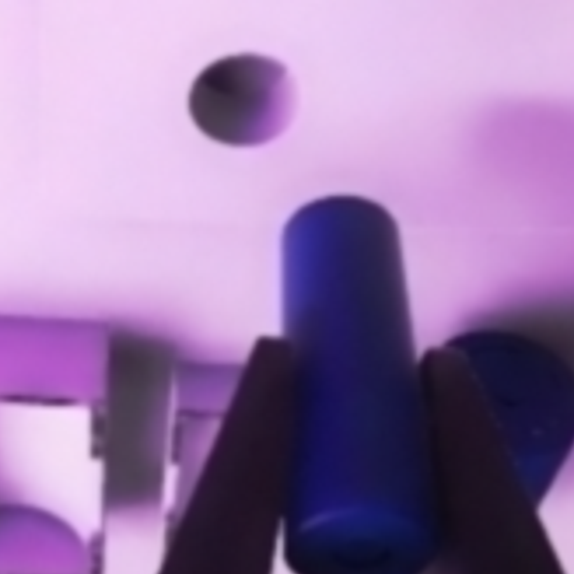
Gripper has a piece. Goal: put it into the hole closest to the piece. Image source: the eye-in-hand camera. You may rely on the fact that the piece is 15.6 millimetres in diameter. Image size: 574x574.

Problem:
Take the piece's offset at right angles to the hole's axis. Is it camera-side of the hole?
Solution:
No.
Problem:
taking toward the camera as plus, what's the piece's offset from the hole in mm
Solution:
-3 mm
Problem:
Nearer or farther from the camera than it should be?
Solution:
farther
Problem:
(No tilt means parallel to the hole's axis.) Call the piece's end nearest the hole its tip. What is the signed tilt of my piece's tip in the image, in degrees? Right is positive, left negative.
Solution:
4°
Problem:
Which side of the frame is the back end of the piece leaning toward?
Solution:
Left
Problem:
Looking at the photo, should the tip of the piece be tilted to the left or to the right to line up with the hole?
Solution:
To the left.
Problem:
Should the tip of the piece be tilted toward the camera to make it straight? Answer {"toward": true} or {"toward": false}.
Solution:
{"toward": true}
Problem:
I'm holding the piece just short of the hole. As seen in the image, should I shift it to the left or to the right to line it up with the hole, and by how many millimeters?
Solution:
To the left, 10 mm
